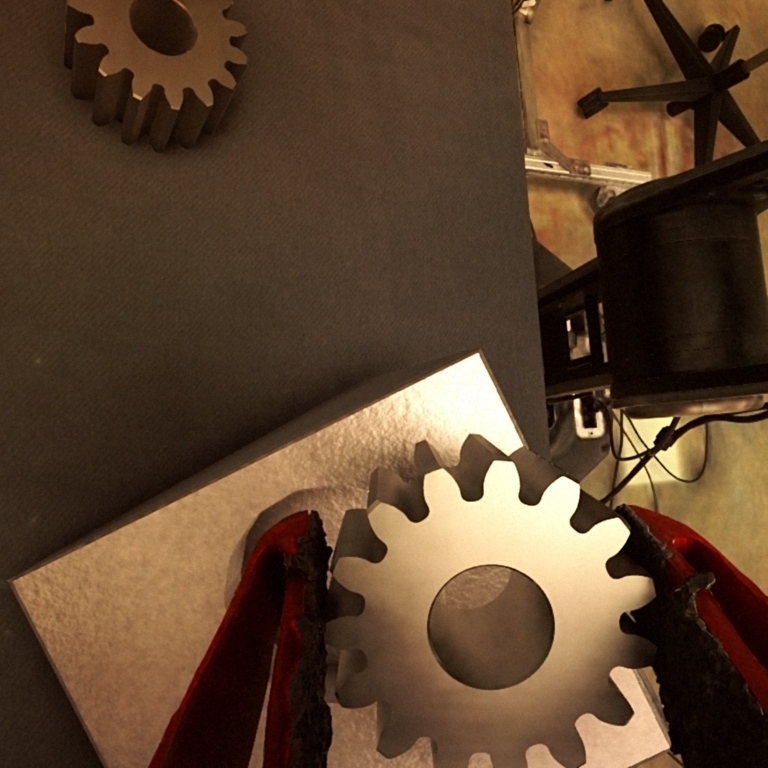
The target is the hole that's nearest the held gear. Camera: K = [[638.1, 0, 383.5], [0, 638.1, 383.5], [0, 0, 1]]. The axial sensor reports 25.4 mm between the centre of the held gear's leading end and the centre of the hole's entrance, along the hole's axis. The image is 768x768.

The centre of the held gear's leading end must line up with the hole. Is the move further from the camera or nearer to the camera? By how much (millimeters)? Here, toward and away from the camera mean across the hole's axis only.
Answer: further, 15 mm
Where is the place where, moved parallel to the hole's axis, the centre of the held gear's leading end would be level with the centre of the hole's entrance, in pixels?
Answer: (450, 522)
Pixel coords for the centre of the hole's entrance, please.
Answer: (335, 595)
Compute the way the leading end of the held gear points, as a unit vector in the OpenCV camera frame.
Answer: [0.00, -0.04, 1.00]
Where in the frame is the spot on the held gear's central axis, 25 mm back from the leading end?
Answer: (490, 626)
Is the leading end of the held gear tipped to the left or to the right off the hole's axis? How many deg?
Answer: 0 degrees
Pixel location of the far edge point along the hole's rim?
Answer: (337, 704)
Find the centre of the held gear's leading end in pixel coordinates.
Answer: (465, 562)
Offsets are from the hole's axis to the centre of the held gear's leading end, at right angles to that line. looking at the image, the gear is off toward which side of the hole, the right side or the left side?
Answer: the right side
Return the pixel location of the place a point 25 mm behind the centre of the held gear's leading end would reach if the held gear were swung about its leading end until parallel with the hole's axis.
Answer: (489, 626)
